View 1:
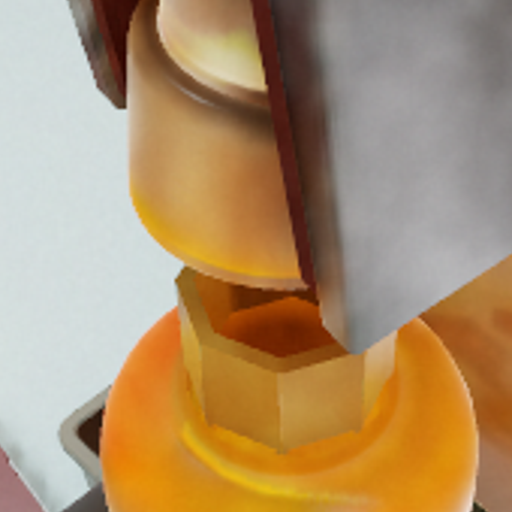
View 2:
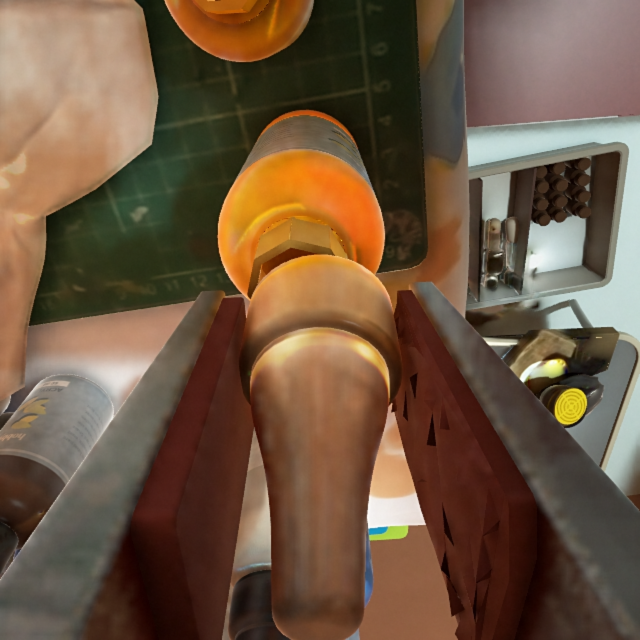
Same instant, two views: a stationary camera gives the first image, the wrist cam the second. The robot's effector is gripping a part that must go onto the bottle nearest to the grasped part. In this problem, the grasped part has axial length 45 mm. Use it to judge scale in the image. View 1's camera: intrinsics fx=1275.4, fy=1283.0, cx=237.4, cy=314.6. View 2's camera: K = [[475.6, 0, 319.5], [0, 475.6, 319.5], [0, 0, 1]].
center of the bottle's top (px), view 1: (286, 283)
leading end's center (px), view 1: (276, 182)
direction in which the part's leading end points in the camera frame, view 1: [-0.03, 0.66, 0.75]
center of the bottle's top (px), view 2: (298, 288)
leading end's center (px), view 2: (320, 317)
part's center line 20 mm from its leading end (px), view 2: (319, 409)
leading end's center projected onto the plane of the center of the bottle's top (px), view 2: (320, 295)
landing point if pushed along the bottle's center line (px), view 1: (277, 247)
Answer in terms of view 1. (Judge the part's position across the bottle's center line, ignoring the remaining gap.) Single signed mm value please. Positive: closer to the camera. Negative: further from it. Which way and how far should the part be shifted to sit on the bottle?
3.9
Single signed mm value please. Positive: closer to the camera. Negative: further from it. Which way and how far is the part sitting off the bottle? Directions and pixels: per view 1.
-3.9
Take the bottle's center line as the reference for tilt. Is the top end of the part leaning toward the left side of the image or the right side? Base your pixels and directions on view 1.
Right side
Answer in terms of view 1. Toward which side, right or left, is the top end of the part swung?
right
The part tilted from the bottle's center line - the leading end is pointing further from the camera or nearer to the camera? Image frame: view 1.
nearer
